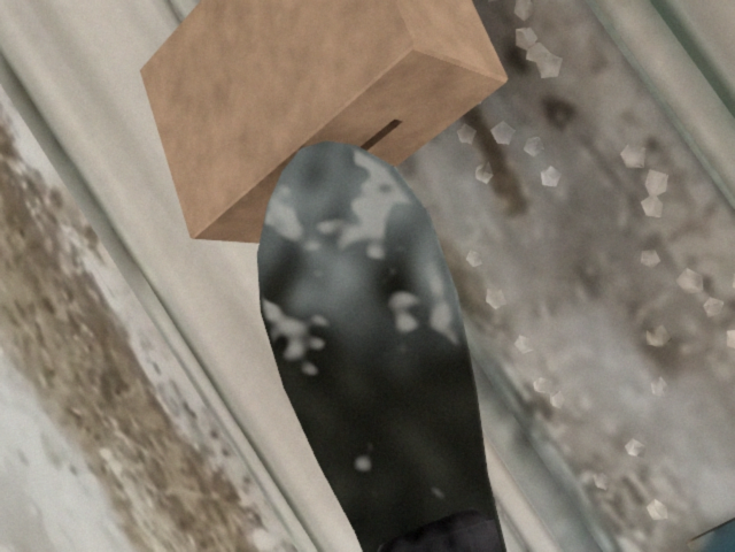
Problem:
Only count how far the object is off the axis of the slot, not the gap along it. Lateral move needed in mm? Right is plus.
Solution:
4.5 mm
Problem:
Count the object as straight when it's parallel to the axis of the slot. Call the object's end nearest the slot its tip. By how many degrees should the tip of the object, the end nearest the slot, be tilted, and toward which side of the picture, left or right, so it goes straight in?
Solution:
2° to the left
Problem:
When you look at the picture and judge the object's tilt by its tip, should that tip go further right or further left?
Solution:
The tip should go further left.
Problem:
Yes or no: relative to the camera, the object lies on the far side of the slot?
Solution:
No
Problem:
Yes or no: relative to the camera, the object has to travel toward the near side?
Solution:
No
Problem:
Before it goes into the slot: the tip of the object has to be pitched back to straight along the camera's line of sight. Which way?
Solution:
Toward the lens
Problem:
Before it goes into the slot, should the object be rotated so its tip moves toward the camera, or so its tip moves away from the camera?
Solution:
It should be rotated so its tip moves toward the camera.
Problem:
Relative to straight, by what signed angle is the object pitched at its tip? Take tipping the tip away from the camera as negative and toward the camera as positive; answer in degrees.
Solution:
-5°
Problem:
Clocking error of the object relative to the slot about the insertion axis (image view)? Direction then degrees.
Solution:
CW 11 deg
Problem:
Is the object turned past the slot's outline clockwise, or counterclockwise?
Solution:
clockwise
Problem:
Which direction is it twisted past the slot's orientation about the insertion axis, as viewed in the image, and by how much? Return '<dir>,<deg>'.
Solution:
clockwise,11
